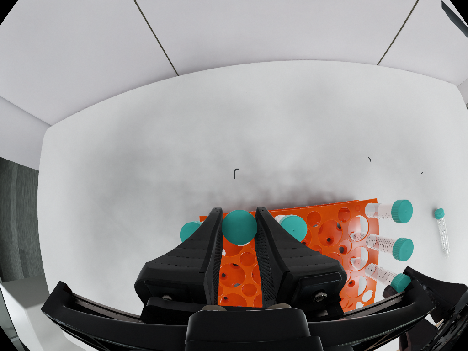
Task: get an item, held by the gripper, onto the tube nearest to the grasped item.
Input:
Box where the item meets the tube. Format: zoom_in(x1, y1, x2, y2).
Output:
zoom_in(170, 170, 270, 270)
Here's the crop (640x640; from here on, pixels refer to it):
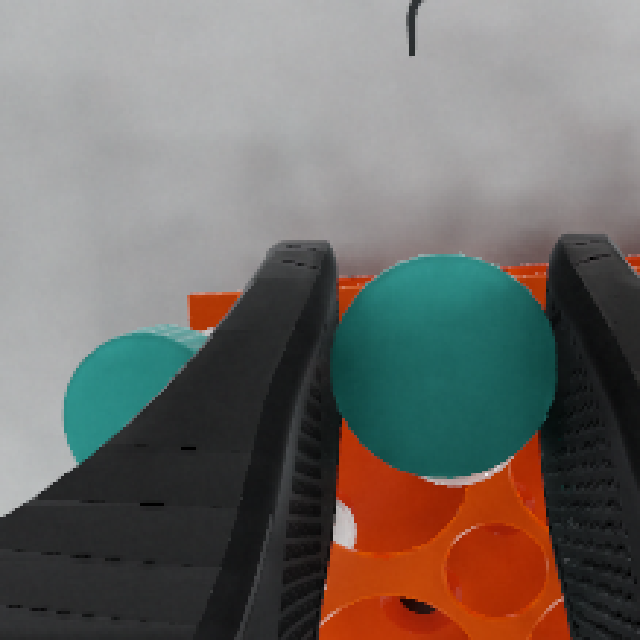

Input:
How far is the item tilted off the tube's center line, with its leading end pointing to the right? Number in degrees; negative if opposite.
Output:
-6

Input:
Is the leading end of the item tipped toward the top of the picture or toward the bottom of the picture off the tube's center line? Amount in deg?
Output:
Down, 3°

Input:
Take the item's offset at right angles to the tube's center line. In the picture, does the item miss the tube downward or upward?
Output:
It misses upward in the picture.

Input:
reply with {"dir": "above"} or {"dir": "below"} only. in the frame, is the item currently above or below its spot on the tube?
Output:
{"dir": "above"}
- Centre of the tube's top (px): x=453, y=414
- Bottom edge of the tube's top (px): x=453, y=486
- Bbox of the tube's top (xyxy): [379, 340, 528, 486]
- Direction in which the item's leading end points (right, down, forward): [0.00, 0.20, 0.98]

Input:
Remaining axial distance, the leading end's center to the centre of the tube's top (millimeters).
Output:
Can't tell exactly from nearly end-on: probably 6 to 21 mm. A look from the side would help.
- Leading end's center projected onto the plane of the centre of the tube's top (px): x=453, y=345
